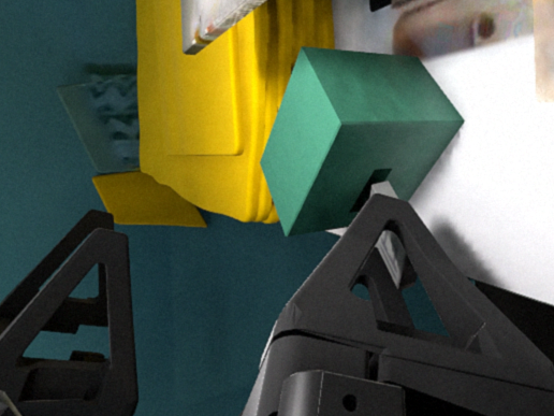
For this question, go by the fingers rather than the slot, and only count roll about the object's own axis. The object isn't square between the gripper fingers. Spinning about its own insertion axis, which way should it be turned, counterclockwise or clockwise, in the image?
clockwise
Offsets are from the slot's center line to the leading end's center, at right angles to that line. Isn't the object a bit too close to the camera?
No
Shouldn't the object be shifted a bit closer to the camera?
Yes
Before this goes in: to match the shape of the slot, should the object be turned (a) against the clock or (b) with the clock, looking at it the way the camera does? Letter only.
b
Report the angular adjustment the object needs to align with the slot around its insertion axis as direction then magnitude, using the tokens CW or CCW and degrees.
CW 16
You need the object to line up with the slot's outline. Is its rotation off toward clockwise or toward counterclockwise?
It's off toward counterclockwise.
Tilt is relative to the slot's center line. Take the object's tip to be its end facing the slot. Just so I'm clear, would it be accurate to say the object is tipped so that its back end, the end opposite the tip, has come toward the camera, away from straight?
Yes
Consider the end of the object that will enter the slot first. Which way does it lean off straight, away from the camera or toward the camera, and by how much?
Away from the camera, 6°
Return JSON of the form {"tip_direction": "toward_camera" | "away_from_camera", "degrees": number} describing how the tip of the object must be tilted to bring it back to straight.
{"tip_direction": "toward_camera", "degrees": 6}
